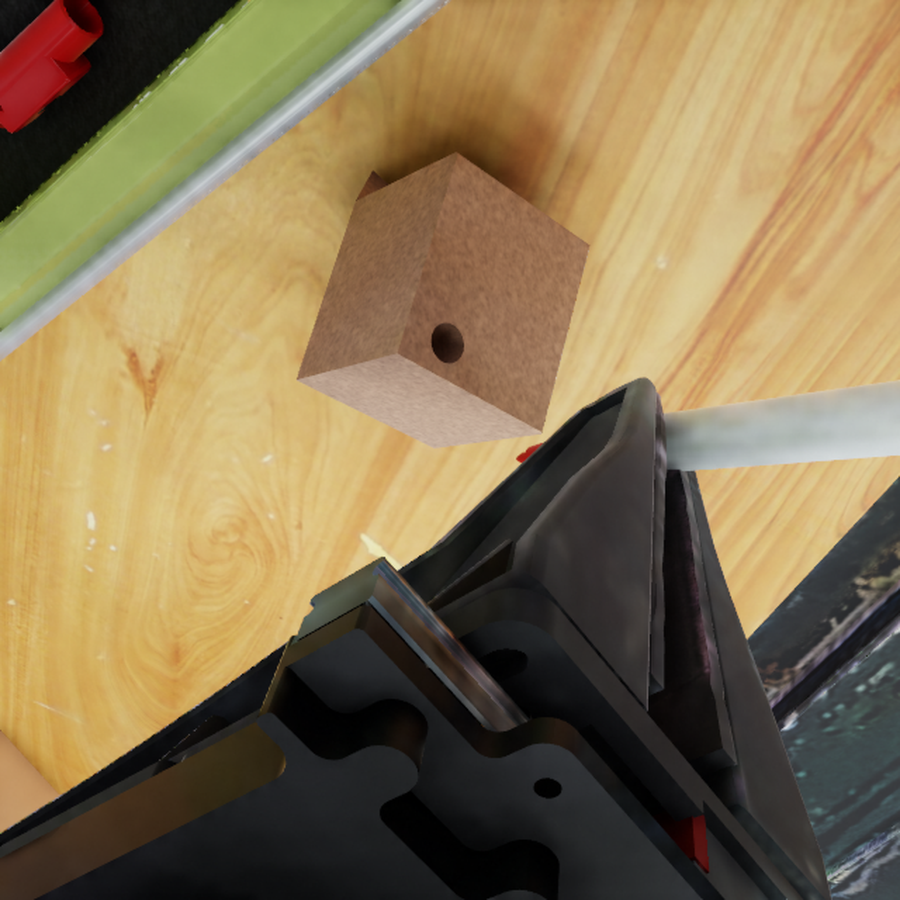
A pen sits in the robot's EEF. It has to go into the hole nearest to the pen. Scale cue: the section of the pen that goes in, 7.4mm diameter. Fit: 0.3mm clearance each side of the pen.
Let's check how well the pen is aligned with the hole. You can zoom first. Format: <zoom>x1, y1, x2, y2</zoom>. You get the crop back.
<zoom>310, 280, 740, 710</zoom>
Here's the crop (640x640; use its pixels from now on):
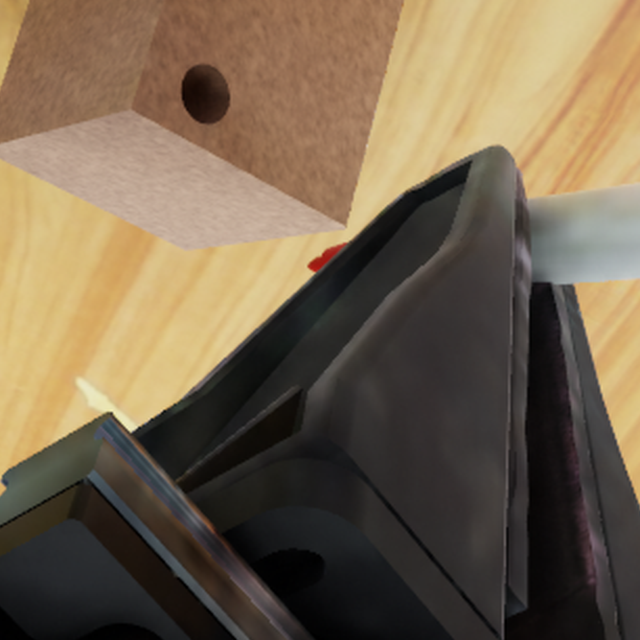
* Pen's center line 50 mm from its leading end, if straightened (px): (616,233)
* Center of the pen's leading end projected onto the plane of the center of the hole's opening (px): (269,270)

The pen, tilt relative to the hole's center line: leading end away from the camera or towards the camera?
Away

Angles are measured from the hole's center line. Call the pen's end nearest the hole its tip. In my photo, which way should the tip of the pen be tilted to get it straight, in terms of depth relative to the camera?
Toward the camera

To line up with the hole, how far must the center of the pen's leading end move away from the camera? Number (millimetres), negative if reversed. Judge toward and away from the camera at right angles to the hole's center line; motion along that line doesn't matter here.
-5.4

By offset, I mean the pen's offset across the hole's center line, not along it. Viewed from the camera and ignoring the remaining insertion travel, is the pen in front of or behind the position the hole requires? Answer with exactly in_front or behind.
behind
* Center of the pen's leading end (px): (310,266)
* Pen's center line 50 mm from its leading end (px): (593,235)
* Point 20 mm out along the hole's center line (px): (303,68)
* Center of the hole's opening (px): (205,94)
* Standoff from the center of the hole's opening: 8.6 mm
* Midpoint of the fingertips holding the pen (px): (420,271)
